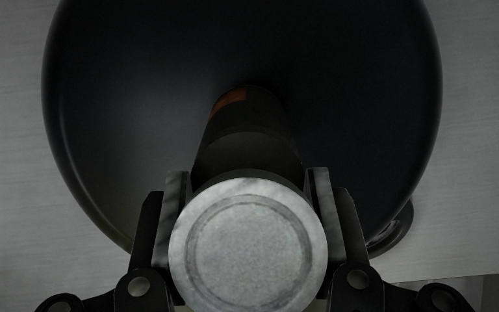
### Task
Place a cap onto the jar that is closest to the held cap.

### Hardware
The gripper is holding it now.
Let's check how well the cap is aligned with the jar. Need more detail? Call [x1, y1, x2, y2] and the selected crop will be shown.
[160, 62, 410, 312]
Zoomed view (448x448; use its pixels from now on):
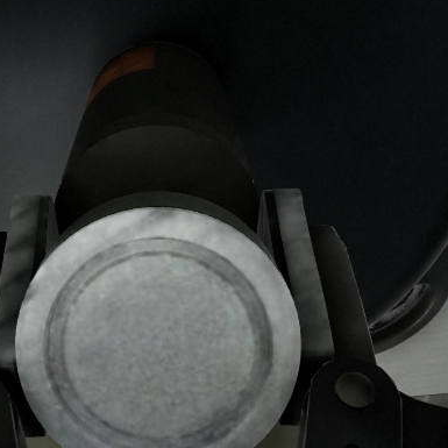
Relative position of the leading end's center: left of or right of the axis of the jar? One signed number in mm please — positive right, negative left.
0.4
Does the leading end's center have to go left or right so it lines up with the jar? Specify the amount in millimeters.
Left, 0.4 mm
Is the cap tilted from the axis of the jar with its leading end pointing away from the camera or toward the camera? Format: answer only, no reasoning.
Away
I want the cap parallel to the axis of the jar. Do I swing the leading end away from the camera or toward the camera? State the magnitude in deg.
Toward, 11.8°
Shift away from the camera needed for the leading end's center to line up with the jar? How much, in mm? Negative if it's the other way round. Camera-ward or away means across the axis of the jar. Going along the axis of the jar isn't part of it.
-2.5
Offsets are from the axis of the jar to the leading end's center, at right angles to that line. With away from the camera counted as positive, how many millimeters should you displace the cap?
-2.5 mm
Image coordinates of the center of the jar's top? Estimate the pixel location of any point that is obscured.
(157, 227)
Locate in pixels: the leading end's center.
(158, 318)
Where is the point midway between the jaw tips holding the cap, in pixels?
(157, 214)
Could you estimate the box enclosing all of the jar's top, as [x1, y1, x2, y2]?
[53, 125, 262, 317]
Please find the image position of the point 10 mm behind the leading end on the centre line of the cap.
(158, 341)
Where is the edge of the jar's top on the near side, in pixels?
(158, 125)
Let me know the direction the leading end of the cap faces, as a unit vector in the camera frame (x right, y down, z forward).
[0.00, -0.14, 0.99]
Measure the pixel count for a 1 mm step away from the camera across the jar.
4.8
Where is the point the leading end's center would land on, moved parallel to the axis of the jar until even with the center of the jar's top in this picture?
(159, 239)
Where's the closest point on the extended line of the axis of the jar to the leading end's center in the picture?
(156, 304)
